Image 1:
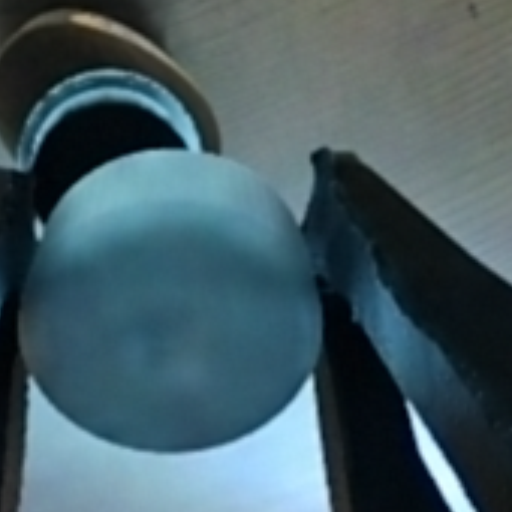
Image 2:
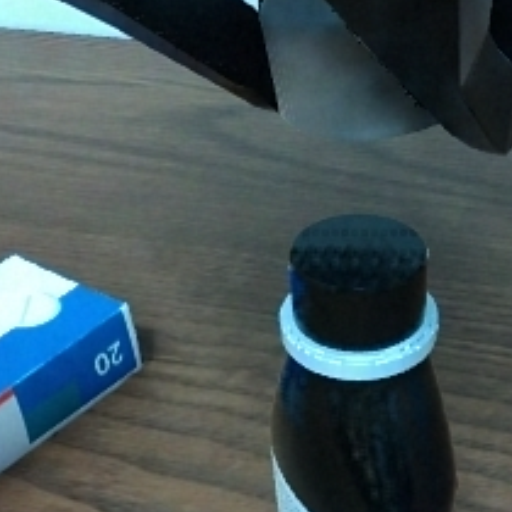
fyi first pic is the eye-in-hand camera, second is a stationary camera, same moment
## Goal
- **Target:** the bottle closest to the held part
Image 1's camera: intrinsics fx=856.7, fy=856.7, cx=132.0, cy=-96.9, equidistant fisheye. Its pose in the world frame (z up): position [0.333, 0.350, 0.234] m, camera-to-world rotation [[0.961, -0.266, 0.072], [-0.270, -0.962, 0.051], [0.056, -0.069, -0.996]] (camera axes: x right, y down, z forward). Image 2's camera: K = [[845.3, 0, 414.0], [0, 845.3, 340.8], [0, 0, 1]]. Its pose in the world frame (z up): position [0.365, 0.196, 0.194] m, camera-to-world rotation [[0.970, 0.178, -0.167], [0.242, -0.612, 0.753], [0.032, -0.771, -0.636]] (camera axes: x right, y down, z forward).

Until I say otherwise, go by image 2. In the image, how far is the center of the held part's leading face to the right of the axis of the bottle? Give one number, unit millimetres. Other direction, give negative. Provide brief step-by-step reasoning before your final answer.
Leading end at (379, 91), bottle at (358, 248)
Gap along the axis ≈ 31.4 mm
Pushed straight on, it lands at (378, 264)
Its miss has a component of 19.5 px to the right
Scale that way ≈ 5.69 px/mm
Offset = 19.5 / 5.69 = 3.4 mm
Answer: +3.4

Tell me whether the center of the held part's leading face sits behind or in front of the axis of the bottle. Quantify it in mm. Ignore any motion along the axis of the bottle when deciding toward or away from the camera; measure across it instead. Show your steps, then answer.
Image 2: leading end at (379, 91), bottle at (358, 248)
Image 1: leading end at (171, 274), bottle at (112, 185)
Let g be the gap along the axis, d the offset away from image 2's camera, and s the offset to the right in image 2
s ≈ 3.4 mm
In image 2 it looks 23.5 mm out along the axis: 0.84 g + 0.55 d - 0.01 s = 23.5
In image 1 it looks 11.0 mm out along the axis: 0.26 g - 0.87 d - 0.41 s = 11.0
Solving: g = 31.2 mm, d = -4.9 mm
Answer: 4.9 mm in front

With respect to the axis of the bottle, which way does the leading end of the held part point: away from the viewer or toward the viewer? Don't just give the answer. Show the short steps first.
Leading end at (379, 91)
10 mm back along its center line: (369, 25)
If it were straight, that would be at (379, 24)
The difference has a component of 0.7 px toward the viewer
At about 2.45 px/mm, that's 0.7 / 2.45 = 0.3 mm
Its back end leans asin(0.3 / 10) = 2° that way, so its leading end points away from the viewer
Answer: Away
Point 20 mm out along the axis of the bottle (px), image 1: (118, 225)
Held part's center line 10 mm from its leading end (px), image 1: (170, 316)
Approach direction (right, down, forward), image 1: [-0.06, 0.07, 1.00]
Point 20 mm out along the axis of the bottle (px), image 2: (357, 145)
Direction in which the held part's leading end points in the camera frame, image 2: [0.11, 0.74, 0.66]
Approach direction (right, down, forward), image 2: [-0.03, 0.77, 0.64]
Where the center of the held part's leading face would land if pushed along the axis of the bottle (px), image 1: (150, 199)
